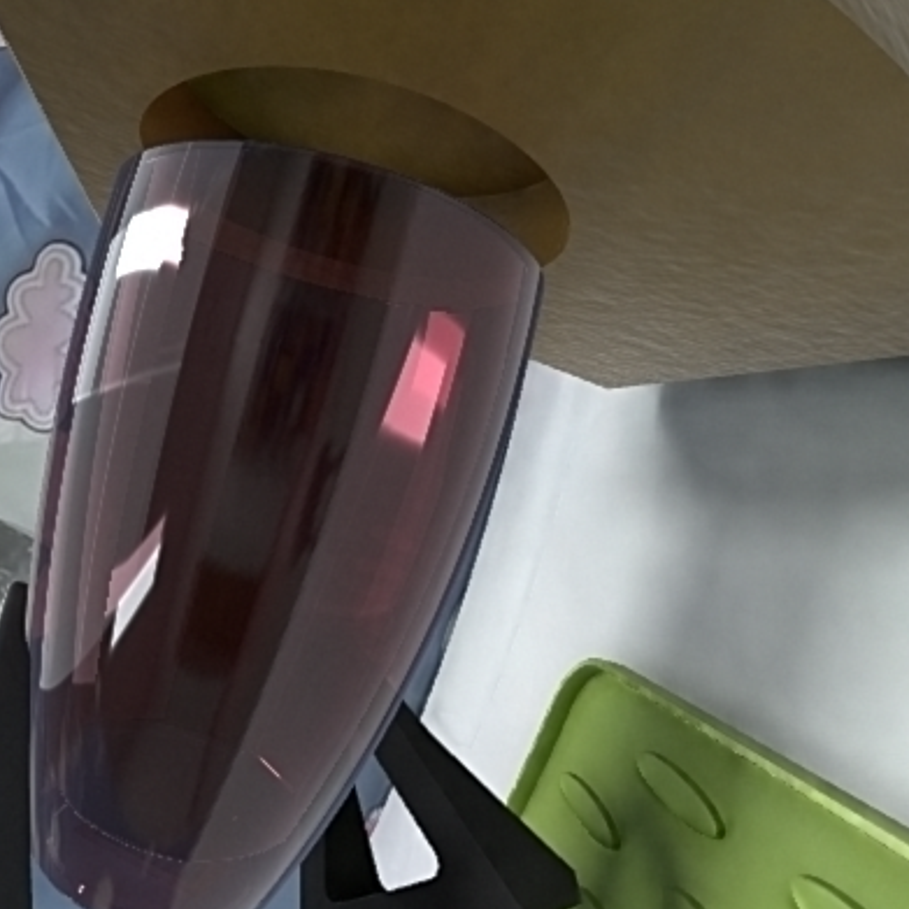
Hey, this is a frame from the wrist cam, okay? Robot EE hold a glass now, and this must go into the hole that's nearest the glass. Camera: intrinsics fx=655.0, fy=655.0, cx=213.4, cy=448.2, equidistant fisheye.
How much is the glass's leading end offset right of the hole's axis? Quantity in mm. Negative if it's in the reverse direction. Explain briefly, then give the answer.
Leading end at x=328, y=241, hole at x=350, y=196
Gap along the axis ≈ 9.2 mm
Pushed straight in, it lands at x=340, y=195
Its miss has a component of 10.7 px left
Scale that way ≈ 5.63 px/mm
Offset = 10.7 / 5.63 = 1.9 mm
=> -1.9
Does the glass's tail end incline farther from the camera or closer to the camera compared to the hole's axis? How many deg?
3° farther
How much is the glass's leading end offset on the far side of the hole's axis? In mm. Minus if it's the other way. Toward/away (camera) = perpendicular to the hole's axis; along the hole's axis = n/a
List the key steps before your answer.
Leading end at x=328, y=241, hole at x=350, y=196
Gap along the axis ≈ 9.2 mm
Pushed straight in, it lands at x=340, y=195
Its miss has a component of 1.8 px farther from the camera
Scale that way ≈ 2.18 px/mm
Offset = 1.8 / 2.18 = 0.8 mm
=> 0.8
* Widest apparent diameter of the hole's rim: 443 px
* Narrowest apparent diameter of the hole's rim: 183 px
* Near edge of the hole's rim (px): x=382, y=80
